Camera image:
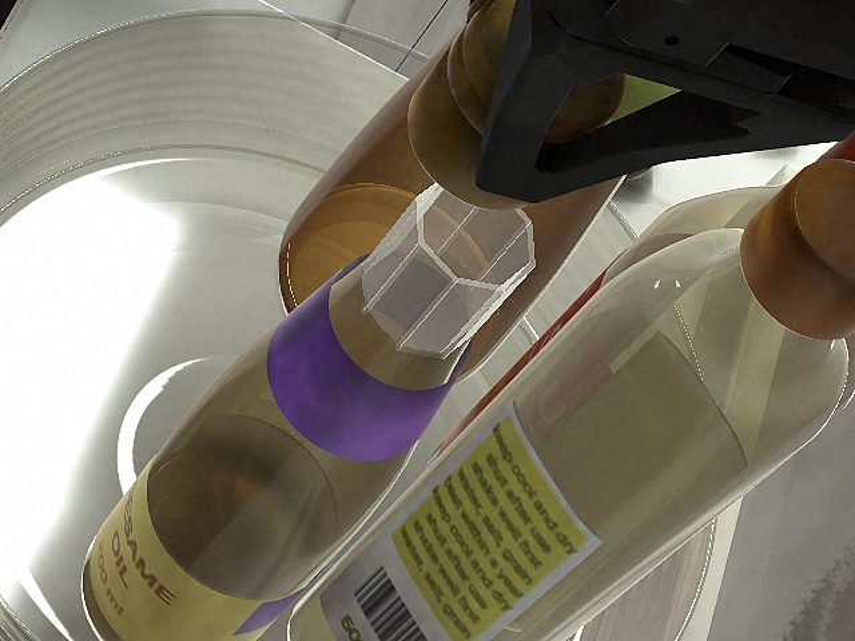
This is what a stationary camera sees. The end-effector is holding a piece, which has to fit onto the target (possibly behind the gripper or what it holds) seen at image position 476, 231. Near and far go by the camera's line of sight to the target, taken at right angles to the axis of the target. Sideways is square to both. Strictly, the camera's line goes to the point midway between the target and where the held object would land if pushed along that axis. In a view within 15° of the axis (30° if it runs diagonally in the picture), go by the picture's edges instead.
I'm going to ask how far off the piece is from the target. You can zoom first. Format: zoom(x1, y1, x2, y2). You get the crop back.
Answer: zoom(260, 0, 730, 470)
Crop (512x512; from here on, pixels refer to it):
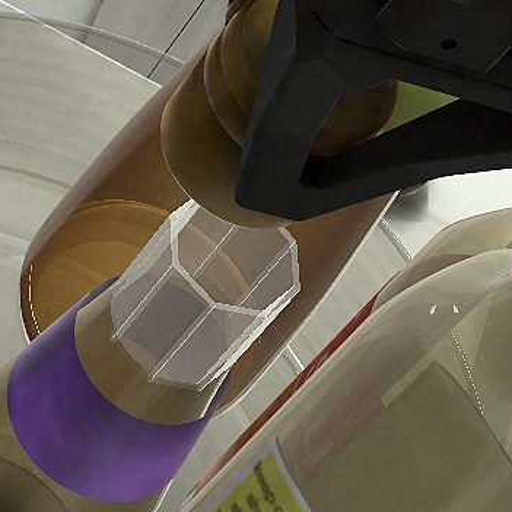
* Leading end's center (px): (240, 154)
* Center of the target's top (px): (235, 252)
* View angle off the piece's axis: 42°
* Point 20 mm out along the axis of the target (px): (281, 198)
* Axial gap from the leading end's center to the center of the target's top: 7.9 mm
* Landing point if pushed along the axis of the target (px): (222, 175)

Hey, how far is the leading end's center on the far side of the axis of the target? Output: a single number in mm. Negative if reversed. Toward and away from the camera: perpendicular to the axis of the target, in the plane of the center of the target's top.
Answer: 12.9

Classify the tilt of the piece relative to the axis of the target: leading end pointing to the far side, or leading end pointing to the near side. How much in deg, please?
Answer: 0°
